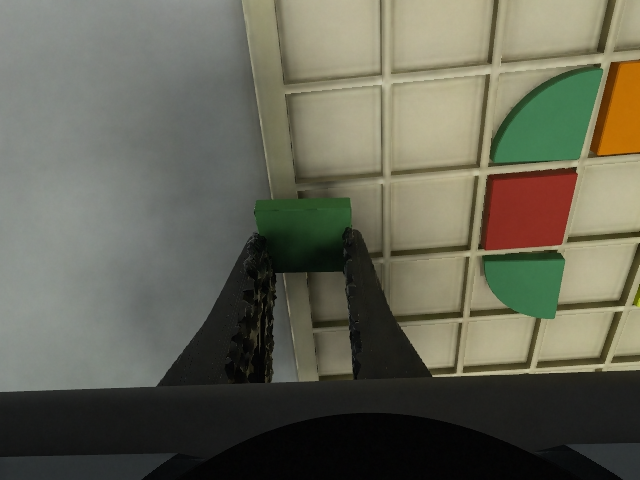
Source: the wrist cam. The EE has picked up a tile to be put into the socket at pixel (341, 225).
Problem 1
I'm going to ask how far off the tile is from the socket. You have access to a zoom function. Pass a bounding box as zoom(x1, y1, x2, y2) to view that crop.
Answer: zoom(140, 70, 440, 370)
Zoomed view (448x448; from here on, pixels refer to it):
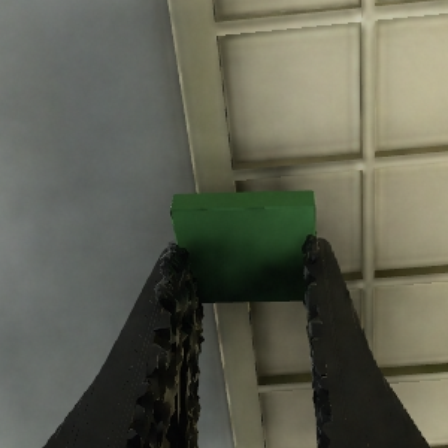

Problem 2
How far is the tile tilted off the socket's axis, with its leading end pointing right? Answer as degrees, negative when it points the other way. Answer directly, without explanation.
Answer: +1

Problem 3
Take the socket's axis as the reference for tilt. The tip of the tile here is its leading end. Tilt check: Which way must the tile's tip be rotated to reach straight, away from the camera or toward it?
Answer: The tip must be rotated 16° away from the camera.

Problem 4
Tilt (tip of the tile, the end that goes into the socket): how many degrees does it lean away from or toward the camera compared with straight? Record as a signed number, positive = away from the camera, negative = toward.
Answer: -16°

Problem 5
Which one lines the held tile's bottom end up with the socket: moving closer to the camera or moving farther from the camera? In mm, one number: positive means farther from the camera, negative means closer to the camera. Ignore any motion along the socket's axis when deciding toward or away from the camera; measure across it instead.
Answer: +6.5

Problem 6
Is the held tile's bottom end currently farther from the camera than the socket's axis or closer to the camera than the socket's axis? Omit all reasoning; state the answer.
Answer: Closer

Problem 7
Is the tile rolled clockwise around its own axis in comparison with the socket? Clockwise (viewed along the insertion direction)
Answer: Yes

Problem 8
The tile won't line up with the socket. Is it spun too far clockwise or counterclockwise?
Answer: It's spun 2° too far clockwise.

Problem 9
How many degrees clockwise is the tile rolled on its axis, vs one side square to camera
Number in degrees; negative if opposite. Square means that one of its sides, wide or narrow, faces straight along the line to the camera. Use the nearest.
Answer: -6
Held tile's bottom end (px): (248, 241)
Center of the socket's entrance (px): (301, 232)
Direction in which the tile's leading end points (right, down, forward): [0.01, -0.72, 0.70]
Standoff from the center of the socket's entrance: 15.5 mm
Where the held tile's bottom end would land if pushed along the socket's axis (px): (250, 207)
